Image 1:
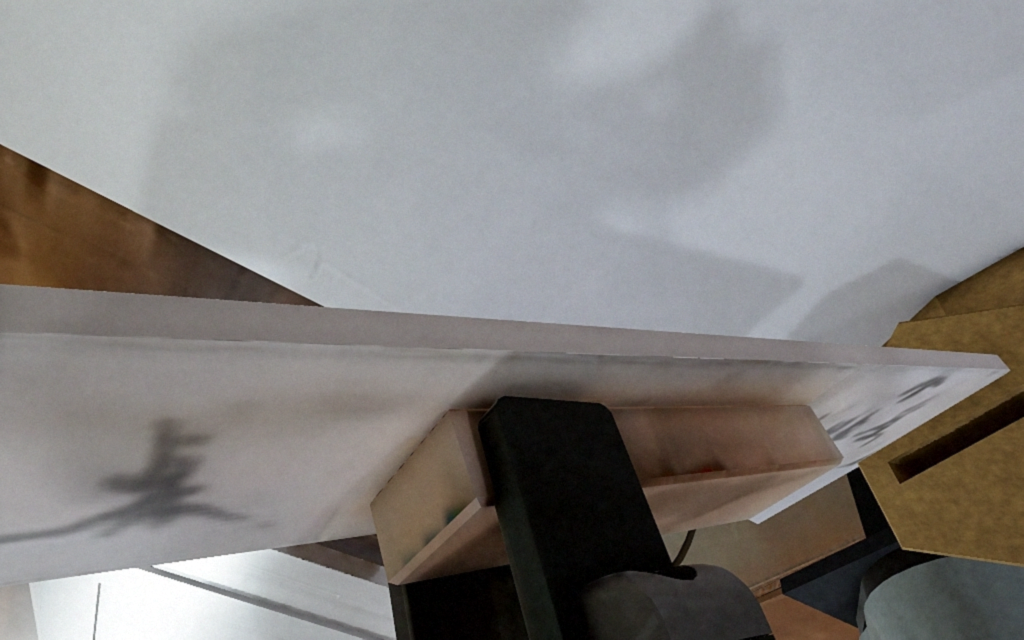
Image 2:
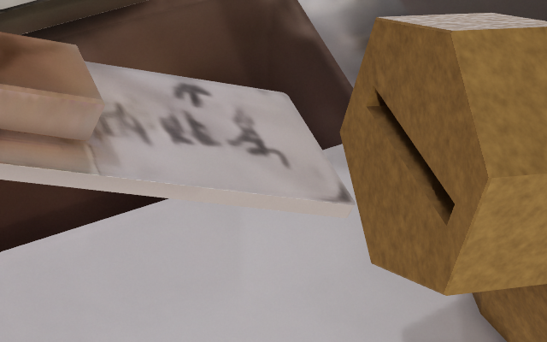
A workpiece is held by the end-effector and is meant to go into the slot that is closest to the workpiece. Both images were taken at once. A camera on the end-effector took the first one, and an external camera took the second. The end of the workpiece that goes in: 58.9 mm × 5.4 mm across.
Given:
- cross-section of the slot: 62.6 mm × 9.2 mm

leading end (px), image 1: (919, 415)
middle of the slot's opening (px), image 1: (969, 430)
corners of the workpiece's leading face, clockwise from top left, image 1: (842, 452), (999, 355), (1012, 370), (851, 466)
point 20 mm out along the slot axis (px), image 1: (936, 421)
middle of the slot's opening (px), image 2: (408, 153)
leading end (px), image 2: (318, 154)
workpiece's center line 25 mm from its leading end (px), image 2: (252, 144)
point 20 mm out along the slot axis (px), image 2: (355, 157)
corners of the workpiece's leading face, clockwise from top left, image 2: (288, 93), (357, 205), (349, 218), (281, 106)
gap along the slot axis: 33 mm
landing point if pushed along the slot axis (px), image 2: (407, 147)
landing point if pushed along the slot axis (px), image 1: (976, 430)

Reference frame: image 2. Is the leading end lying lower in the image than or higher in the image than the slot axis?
higher

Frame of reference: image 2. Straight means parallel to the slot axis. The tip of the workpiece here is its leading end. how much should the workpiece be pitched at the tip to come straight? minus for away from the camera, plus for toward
+8°

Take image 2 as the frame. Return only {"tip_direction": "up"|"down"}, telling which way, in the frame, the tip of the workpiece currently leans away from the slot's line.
{"tip_direction": "down"}

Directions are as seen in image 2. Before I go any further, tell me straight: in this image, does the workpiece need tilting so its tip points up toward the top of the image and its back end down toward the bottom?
Yes

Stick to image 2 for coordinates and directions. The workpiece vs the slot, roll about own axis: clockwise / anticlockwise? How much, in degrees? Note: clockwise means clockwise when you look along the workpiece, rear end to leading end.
1° anticlockwise

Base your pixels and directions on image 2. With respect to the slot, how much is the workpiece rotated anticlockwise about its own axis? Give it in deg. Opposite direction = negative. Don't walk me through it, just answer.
+1
